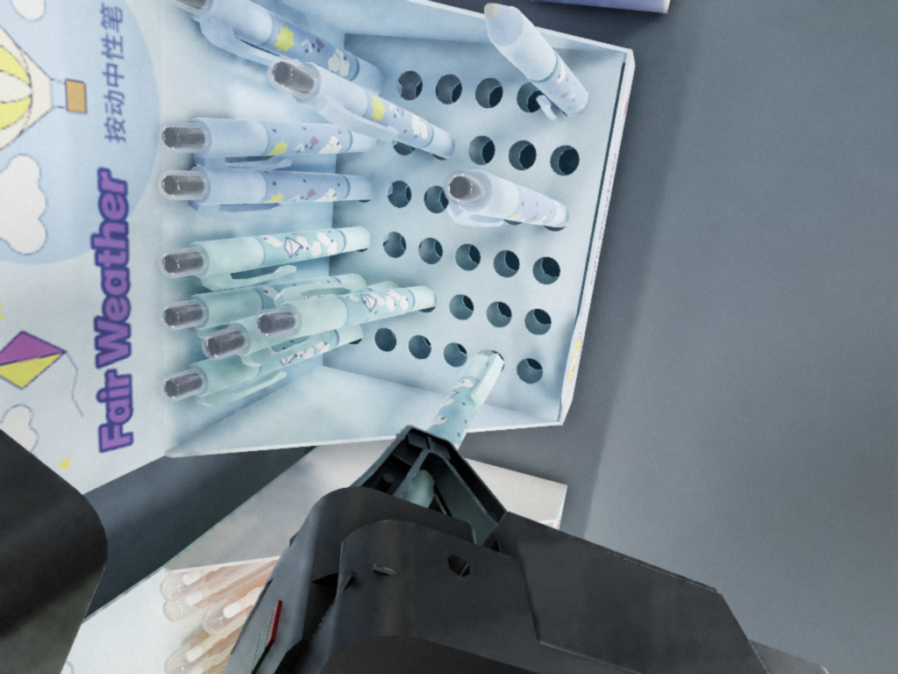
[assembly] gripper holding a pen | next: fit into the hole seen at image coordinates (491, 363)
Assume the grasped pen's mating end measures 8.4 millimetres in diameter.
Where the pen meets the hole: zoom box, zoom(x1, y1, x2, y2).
zoom(420, 290, 540, 410)
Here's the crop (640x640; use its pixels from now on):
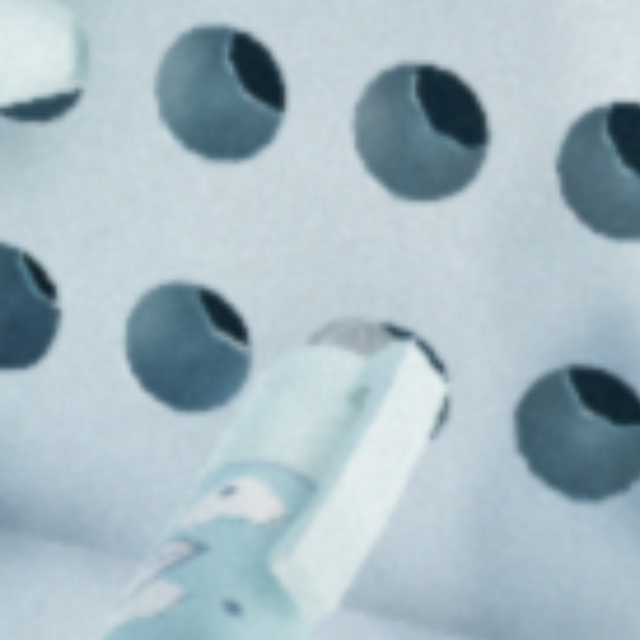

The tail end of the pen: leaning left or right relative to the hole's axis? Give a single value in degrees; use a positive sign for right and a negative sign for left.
5

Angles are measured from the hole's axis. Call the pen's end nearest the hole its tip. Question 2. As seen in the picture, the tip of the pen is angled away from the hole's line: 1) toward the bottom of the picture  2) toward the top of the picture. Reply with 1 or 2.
2

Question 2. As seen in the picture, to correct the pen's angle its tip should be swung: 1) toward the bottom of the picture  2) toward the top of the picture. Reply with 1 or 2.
1

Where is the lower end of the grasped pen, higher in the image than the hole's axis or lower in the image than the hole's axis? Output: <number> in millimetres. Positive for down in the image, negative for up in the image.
-9.0

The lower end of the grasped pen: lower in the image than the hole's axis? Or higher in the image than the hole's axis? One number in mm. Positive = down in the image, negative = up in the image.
-9.0
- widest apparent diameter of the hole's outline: 141 px
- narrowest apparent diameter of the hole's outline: 129 px
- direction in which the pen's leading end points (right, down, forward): [0.23, -0.28, 0.93]
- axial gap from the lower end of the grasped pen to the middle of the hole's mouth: 21.9 mm
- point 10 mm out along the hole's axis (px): (349, 426)
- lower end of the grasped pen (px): (358, 364)
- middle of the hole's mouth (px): (380, 391)
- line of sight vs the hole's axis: 22°
